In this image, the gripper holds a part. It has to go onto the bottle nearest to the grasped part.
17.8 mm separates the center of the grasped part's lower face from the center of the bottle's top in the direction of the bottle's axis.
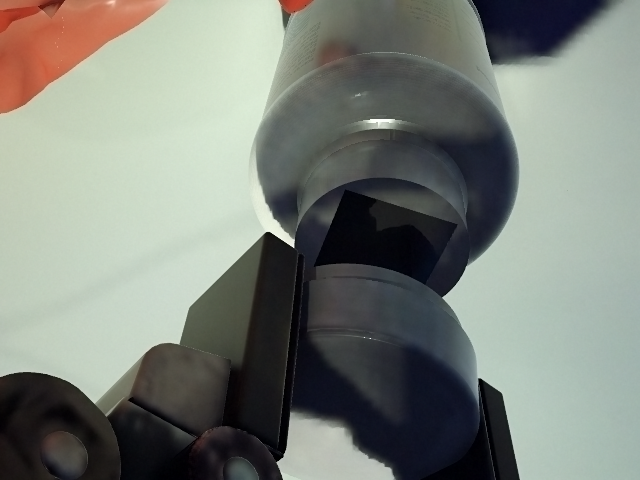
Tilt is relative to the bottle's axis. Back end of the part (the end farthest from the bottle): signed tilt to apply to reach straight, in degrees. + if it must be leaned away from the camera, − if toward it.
-4°

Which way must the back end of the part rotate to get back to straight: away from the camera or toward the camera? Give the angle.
Toward the camera, 4°

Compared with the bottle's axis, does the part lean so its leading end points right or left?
right

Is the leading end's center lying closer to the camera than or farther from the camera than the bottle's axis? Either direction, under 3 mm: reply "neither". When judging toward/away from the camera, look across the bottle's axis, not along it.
farther

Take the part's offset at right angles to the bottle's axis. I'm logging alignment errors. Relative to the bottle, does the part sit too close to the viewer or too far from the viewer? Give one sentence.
It sits too far from the viewer.
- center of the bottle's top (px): (381, 251)
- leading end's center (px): (355, 343)
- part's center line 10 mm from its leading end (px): (349, 391)
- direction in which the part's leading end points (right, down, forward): [0.12, -0.65, 0.75]
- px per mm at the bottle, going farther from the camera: 4.3
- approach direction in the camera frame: [0.07, -0.60, 0.80]
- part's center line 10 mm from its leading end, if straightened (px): (352, 388)
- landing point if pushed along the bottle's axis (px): (358, 275)
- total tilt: 5°
